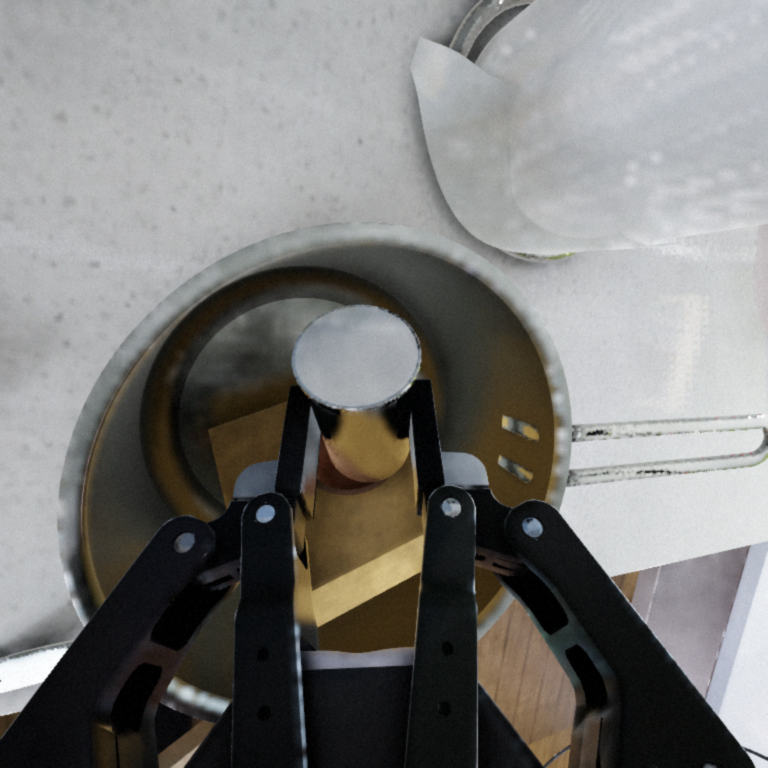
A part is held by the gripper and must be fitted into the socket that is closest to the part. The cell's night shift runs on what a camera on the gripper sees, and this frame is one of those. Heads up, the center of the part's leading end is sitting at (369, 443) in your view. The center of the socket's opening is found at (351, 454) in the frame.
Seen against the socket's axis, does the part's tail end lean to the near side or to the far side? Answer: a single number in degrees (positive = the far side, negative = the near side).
-17
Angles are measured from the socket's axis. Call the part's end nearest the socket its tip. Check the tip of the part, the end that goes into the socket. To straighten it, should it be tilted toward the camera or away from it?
Toward the camera
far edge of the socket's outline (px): (348, 425)
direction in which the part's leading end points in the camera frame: [0.03, 0.53, 0.85]
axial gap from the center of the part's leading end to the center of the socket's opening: 5 mm
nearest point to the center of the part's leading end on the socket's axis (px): (350, 446)
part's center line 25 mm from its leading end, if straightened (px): (363, 396)
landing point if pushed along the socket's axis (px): (370, 452)
